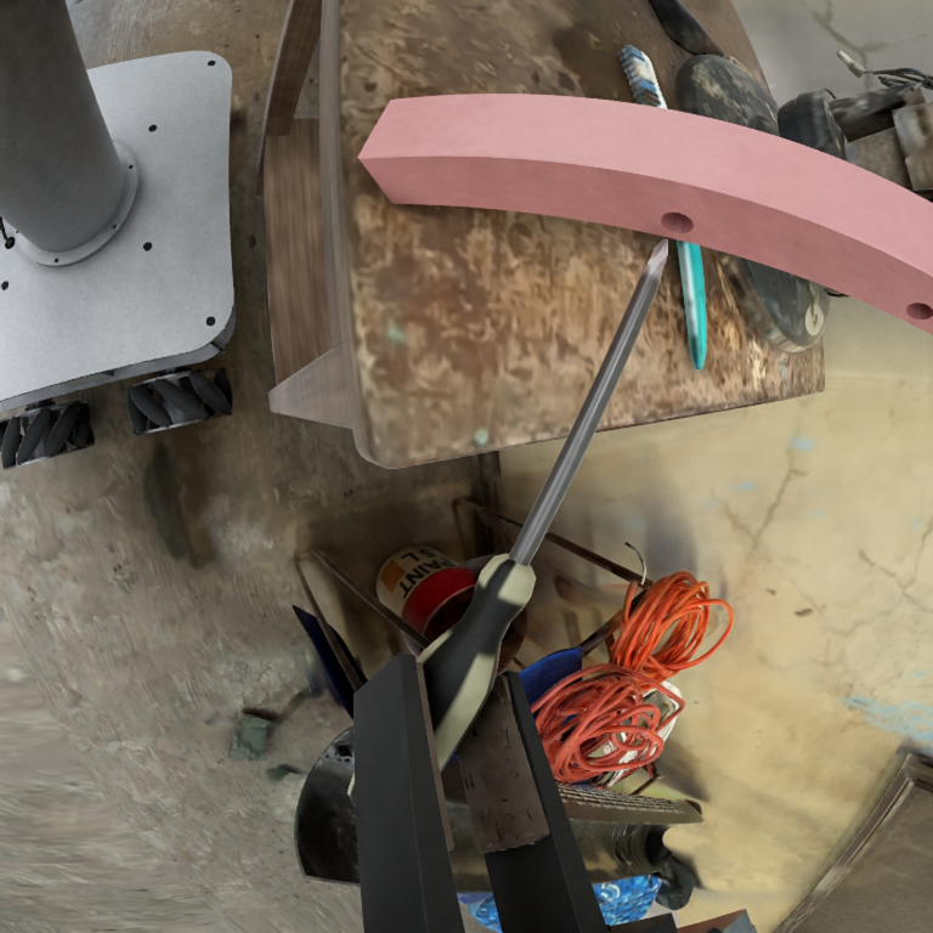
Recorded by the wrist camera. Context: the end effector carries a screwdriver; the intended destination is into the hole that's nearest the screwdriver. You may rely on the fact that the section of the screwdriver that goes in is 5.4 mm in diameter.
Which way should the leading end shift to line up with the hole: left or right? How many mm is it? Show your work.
Leading end at (666, 239), hole at (677, 222)
Gap along the axis ≈ 4.1 mm
Pushed straight in, it lands at (668, 228)
Its miss has a component of 8.2 px left
Scale that way ≈ 3.72 px/mm
Offset = 8.2 / 3.72 = 2.2 mm
Final answer: Right, 2.2 mm

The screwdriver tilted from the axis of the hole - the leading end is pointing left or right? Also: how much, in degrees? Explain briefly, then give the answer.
Leading end at (666, 239)
50 mm back along its center line: (595, 403)
If it were straight, that would be at (628, 414)
The difference has a component of 35.0 px left
At about 4.22 px/mm, that's 35.0 / 4.22 = 8.3 mm
Its rear end leans asin(8.3 / 50) = 10° that way, so its leading end points right
Final answer: Right, 10°

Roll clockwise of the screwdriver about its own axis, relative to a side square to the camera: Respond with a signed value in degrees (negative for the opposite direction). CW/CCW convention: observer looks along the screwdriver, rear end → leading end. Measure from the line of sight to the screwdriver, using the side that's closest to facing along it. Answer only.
-7

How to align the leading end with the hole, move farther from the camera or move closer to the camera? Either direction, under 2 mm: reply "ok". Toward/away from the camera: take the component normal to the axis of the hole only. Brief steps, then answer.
Leading end at (666, 239), hole at (677, 222)
Gap along the axis ≈ 4.1 mm
Pushed straight in, it lands at (668, 228)
Its miss has a component of 7.1 px farther from the camera
Scale that way ≈ 2.16 px/mm
Offset = 7.1 / 2.16 = 3.3 mm
Final answer: Closer
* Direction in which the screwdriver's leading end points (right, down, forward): [0.44, -0.90, -0.04]
